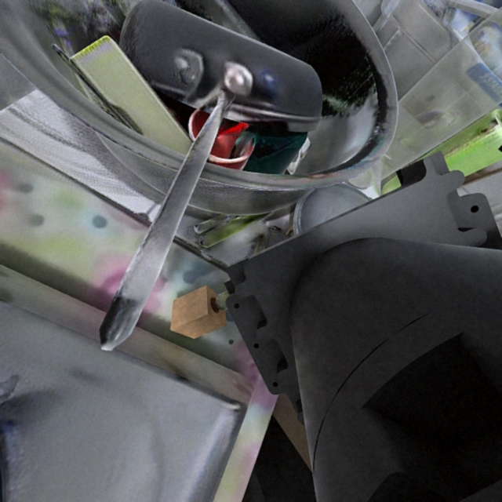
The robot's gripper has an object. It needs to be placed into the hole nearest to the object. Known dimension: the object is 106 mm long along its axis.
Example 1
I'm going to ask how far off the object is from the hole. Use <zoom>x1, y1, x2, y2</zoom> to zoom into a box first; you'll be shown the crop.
<zoom>170, 250, 270, 350</zoom>
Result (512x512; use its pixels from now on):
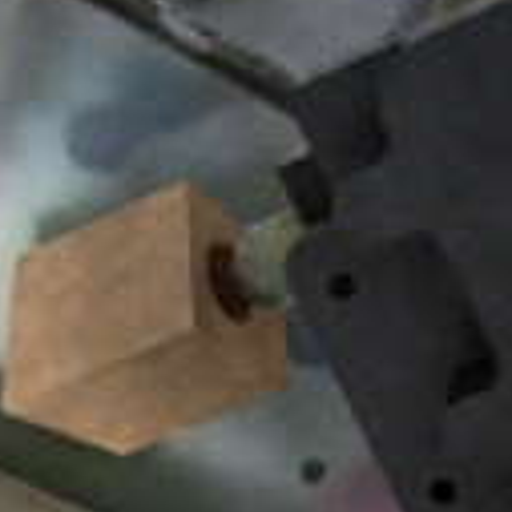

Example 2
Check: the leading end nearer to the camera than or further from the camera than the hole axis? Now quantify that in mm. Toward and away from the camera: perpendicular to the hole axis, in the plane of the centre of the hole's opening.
Further, 1.6 mm

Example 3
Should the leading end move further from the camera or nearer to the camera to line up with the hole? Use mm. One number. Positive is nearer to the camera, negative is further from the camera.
1.6

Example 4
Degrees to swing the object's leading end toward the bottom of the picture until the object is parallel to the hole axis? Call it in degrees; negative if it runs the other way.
0
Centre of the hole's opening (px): [229, 281]
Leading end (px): [239, 277]
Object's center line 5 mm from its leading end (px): [262, 267]
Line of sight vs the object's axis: 66 degrees
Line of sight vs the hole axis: 64 degrees
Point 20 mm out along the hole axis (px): [322, 241]
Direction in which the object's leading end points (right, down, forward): [-0.90, 0.42, 0.14]
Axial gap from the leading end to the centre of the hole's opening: 1.3 mm
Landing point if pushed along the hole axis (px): [233, 280]
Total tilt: 1 degree
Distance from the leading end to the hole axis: 1.6 mm
